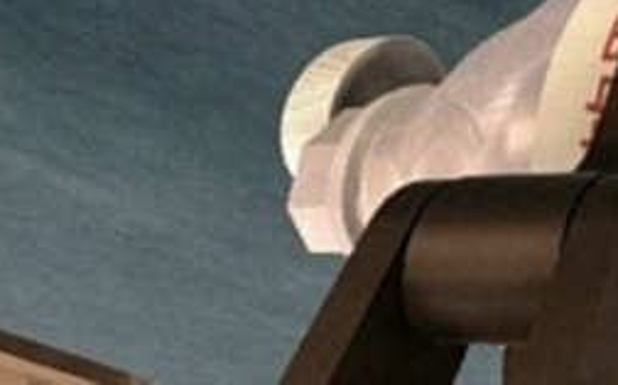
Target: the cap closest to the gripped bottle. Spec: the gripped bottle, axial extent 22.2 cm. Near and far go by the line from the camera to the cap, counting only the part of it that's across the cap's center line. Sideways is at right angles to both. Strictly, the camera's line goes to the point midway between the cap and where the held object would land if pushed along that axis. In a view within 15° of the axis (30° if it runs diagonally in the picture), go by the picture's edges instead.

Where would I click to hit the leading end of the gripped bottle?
(350, 179)
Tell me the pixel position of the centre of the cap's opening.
(393, 114)
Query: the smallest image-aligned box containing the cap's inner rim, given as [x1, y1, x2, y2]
[335, 45, 442, 186]
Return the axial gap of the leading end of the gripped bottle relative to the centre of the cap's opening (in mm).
2.3
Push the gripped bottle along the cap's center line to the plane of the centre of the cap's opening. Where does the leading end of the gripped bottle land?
(341, 179)
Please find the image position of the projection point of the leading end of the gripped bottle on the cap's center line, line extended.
(401, 113)
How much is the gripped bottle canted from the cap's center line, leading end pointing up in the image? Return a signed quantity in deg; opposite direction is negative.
-2
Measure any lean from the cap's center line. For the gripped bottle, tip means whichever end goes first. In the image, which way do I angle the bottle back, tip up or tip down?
Tip up
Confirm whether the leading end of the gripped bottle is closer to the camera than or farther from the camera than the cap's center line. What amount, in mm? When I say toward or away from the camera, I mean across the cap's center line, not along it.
10.2 mm closer
